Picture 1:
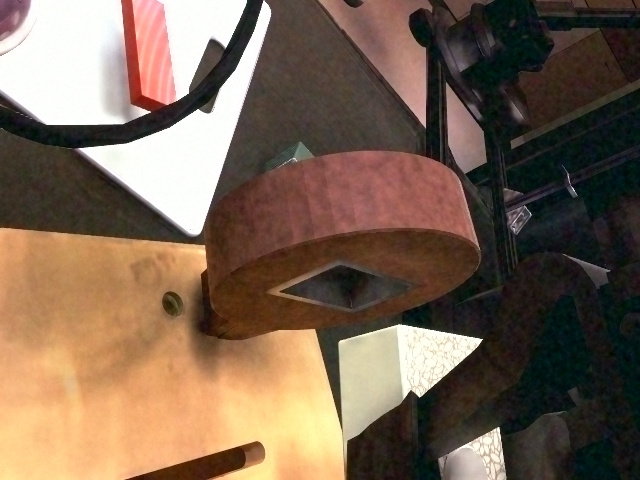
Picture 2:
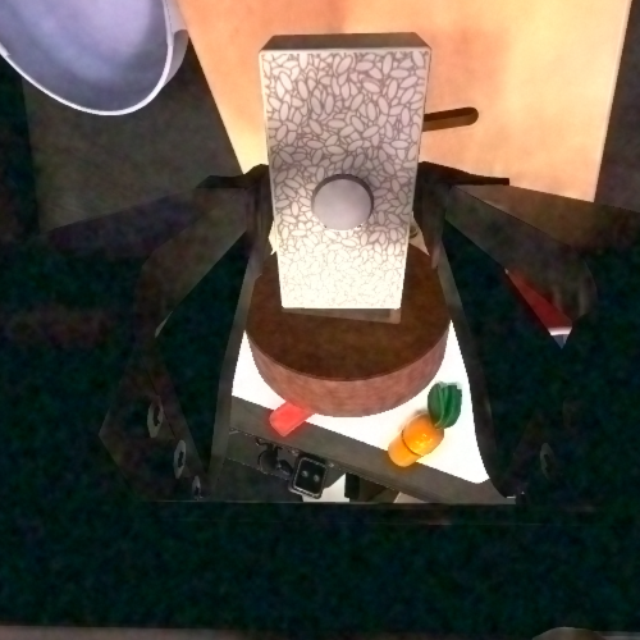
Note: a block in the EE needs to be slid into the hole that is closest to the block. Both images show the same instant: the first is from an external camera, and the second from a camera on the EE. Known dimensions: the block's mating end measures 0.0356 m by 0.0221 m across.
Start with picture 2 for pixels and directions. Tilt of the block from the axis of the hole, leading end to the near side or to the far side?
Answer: near side
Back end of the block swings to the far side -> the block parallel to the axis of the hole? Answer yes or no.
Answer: no
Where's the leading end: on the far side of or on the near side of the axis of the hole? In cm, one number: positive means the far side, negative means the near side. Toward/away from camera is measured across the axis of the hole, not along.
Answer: -2.03
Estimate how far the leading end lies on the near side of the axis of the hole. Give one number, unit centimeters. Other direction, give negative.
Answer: 2.03
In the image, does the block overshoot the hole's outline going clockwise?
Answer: No.
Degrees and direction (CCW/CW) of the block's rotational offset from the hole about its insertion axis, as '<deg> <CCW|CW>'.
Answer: 10 CCW
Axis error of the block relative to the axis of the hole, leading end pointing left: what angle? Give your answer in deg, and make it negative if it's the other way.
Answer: 4
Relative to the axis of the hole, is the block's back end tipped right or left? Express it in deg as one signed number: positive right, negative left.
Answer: 4
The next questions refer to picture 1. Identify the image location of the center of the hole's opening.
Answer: [346, 289]
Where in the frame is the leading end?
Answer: [413, 339]
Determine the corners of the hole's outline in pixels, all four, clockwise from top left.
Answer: [277, 291], [340, 264], [410, 286], [352, 309]
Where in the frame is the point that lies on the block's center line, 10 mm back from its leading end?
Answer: [417, 378]
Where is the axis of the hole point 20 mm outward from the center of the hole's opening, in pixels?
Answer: [358, 354]
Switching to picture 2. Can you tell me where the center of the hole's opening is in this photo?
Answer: [344, 291]
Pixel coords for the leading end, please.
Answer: [340, 286]
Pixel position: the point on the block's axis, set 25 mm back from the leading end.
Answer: [341, 217]
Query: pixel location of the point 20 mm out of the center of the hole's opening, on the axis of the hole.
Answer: [342, 251]
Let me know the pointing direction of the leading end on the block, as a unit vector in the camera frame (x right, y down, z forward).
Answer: [0.01, 0.81, 0.58]
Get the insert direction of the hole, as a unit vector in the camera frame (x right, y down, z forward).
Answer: [0.07, 0.74, 0.67]
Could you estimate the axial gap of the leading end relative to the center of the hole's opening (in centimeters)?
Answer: 2.19
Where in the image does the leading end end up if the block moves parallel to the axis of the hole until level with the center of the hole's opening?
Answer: [343, 331]
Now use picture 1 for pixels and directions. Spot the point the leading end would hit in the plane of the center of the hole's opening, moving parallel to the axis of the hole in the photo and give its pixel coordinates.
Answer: [396, 264]
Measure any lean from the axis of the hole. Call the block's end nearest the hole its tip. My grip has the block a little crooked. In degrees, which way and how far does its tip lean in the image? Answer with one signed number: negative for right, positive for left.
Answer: -7°
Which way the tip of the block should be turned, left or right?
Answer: It should be turned to the left.
